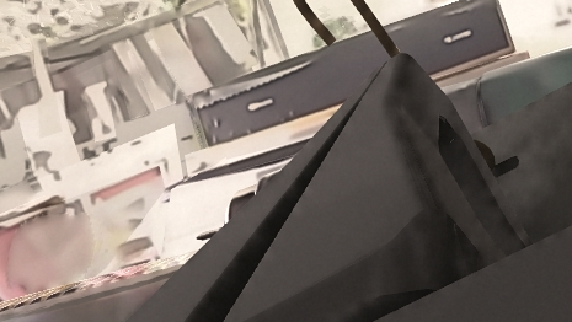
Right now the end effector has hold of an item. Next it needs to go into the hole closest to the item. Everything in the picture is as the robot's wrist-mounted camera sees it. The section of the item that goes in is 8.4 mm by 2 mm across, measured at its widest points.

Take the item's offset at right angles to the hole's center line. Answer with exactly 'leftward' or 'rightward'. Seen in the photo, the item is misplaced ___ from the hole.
leftward

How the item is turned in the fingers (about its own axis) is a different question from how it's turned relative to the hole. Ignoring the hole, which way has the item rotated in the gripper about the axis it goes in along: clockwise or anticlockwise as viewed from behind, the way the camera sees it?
clockwise

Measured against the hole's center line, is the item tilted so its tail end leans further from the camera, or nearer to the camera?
further

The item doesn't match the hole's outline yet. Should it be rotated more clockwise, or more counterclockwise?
It should be rotated more counterclockwise.

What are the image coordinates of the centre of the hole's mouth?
[496, 171]

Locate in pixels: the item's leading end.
[486, 177]

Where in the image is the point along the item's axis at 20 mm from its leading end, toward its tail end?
[419, 91]

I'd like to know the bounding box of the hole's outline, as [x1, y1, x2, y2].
[473, 155, 519, 186]

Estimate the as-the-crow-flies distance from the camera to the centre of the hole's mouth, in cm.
13.7 cm

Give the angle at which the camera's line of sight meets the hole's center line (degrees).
57

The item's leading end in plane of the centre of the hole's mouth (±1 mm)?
yes

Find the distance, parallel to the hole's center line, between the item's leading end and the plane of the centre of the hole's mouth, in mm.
0 mm

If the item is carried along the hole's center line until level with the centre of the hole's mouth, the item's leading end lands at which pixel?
[487, 178]

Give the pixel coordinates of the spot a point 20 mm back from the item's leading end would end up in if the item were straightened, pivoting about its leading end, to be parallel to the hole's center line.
[419, 100]
